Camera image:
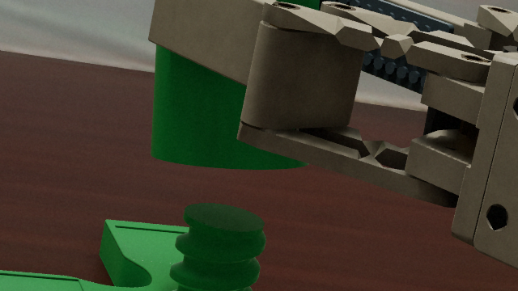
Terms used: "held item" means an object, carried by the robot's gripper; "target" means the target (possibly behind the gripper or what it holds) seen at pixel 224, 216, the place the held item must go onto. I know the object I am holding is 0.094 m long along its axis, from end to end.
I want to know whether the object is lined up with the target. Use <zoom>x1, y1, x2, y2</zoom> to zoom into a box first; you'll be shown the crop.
<zoom>70, 20, 320, 270</zoom>
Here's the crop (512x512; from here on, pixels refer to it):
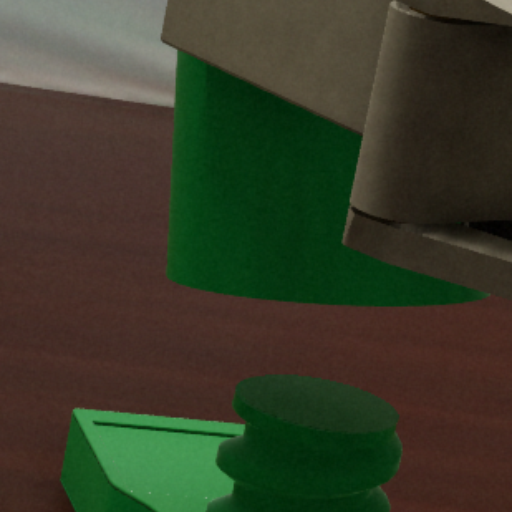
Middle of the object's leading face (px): [328, 282]
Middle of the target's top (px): [316, 402]
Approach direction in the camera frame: [-0.19, 0.95, 0.26]
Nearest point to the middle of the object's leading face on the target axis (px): [339, 289]
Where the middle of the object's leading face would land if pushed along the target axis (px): [306, 395]

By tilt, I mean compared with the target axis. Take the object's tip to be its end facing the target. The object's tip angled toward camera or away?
toward

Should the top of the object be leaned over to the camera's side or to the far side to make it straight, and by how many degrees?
To the camera's side, 8 degrees.

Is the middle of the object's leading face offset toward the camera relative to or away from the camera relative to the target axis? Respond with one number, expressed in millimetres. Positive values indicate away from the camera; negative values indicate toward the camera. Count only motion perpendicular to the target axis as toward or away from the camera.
2.1

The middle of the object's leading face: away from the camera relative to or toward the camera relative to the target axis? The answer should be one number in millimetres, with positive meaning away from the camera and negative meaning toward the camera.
2.1
